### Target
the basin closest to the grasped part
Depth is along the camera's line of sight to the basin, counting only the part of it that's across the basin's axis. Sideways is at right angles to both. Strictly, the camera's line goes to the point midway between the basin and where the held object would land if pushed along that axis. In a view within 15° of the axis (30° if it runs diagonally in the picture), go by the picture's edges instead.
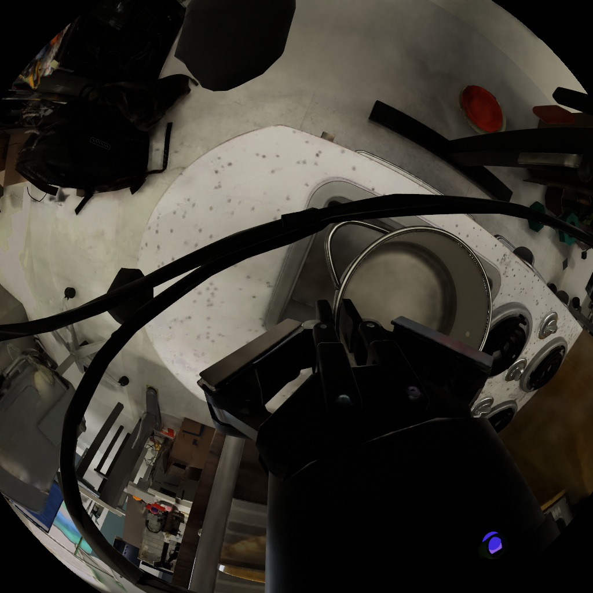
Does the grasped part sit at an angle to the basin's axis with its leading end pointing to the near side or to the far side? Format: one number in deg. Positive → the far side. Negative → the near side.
+15.4
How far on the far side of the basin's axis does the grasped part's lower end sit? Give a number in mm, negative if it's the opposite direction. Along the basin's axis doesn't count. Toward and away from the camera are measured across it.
-24.5
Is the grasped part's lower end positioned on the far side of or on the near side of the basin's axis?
near side
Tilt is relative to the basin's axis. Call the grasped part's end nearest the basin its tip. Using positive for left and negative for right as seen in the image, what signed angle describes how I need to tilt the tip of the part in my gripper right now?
-11.4°
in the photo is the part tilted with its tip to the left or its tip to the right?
left
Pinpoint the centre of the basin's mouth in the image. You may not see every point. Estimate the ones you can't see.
(396, 306)
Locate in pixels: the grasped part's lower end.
(395, 306)
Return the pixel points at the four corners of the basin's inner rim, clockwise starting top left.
(330, 192), (496, 282), (428, 378), (273, 330)
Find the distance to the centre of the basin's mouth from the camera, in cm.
27.2 cm
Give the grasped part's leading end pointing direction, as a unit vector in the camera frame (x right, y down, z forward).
[0.06, -0.13, 0.99]
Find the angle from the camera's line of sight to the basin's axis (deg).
34.7
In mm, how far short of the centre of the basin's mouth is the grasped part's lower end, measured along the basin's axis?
34.4 mm
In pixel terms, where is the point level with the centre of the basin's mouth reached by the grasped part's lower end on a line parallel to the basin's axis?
(385, 290)
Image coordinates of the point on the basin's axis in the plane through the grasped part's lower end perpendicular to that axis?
(406, 324)
